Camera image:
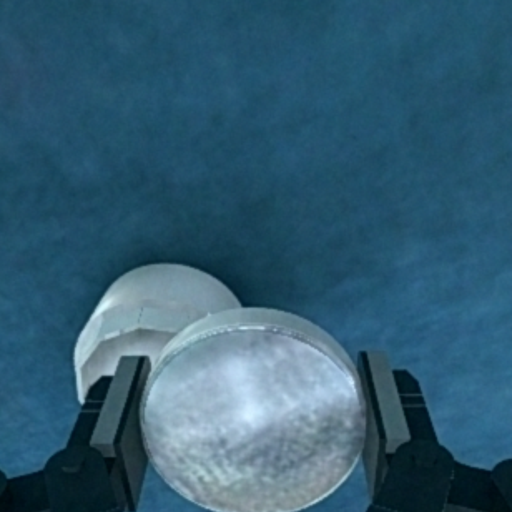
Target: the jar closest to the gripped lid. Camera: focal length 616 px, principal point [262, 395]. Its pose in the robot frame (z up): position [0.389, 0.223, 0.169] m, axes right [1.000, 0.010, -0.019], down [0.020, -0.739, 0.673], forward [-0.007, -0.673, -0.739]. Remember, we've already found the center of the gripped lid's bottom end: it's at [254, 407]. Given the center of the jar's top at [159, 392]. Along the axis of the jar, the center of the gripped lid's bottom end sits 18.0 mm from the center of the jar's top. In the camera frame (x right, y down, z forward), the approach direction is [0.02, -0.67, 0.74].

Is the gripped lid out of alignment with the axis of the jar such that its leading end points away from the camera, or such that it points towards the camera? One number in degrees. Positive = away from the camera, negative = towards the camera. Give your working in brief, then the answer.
If it were straight, the gripped lid would be seen about 43° from end-on
It's seen about 31° from end-on
Its tail end leans 43 - 31 = 12° towards the camera, so its leading end points away from the camera
Final answer: +12

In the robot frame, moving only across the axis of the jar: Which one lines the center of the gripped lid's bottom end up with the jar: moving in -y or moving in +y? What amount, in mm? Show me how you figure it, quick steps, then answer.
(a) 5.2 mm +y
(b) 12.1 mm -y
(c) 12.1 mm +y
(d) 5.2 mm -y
Move right ≈ -26.4 mm, along [0.99, -0.15, 0.00]
Move away from the camera ≈ 16.2 mm, along [-0.15, -0.99, 0.00]
y: -26.4 × -0.15 + 16.2 × -0.99 = -12.1 mm
Final answer: b

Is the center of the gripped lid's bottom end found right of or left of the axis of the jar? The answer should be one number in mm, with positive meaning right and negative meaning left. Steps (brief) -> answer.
Leading end at [254, 407], jar at [159, 392]
Gap along the axis ≈ 18.0 mm
Pushed straight on, it lands at [256, 363]
Its miss has a component of 91.5 px right
Scale that way ≈ 3.46 px/mm
Offset = 91.5 / 3.46 = 26.4 mm
Final answer: +26.4

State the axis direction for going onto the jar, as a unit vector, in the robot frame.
[0.00, 0.00, -1.00]

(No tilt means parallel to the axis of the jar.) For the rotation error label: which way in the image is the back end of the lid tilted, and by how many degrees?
Left, 2°

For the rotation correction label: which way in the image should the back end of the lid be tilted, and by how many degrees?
Right, 2°

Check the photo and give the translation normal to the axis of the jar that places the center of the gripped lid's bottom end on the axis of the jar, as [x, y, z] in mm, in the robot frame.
[-28.5, -12.1, 0.0]

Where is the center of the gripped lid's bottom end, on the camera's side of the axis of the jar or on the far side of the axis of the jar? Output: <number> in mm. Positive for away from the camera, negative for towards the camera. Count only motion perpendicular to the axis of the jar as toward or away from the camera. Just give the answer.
-16.2

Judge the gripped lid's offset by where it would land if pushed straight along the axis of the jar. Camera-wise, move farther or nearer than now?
Farther

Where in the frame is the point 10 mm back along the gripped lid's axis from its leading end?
[253, 427]

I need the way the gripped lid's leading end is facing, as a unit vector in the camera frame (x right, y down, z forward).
[0.02, -0.50, 0.87]

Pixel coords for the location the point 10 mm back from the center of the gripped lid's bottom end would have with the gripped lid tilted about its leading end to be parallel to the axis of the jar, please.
[253, 434]

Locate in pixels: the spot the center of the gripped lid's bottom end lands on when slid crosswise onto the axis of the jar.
[150, 436]

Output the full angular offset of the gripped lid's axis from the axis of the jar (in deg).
13 degrees
